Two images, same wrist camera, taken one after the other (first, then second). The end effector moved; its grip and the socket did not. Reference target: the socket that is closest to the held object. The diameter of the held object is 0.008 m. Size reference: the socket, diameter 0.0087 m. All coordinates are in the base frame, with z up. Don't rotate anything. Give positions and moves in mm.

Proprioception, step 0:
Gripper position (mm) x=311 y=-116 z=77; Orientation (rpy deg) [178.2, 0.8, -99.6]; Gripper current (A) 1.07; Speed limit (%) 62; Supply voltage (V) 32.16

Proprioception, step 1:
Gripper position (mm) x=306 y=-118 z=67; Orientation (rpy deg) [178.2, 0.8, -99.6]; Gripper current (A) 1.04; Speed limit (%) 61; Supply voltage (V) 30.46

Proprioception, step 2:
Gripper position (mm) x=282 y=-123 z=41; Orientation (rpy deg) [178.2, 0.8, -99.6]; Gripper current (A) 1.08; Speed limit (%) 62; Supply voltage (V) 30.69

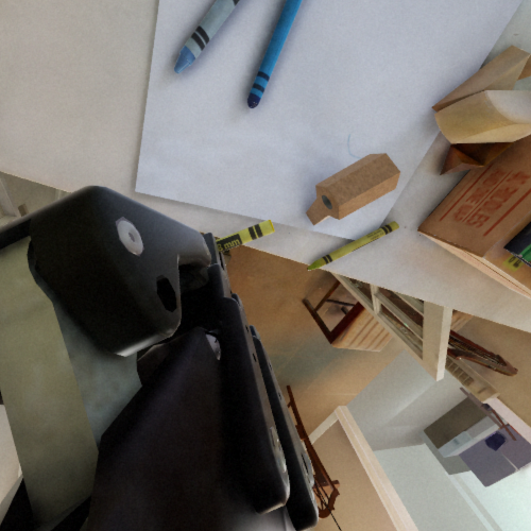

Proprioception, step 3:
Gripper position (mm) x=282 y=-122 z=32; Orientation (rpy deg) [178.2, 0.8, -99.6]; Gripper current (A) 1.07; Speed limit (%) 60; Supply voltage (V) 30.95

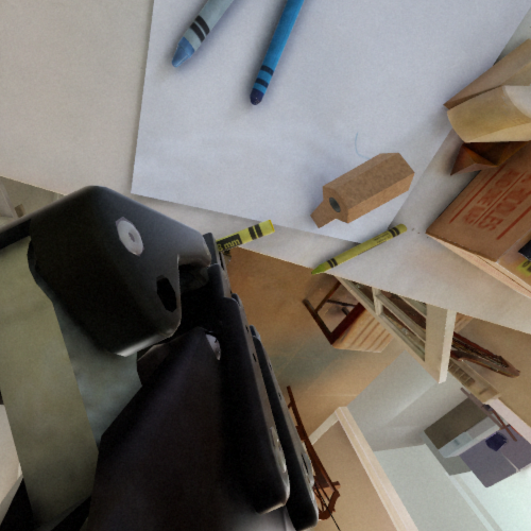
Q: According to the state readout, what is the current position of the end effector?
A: x=282 y=-122 z=32
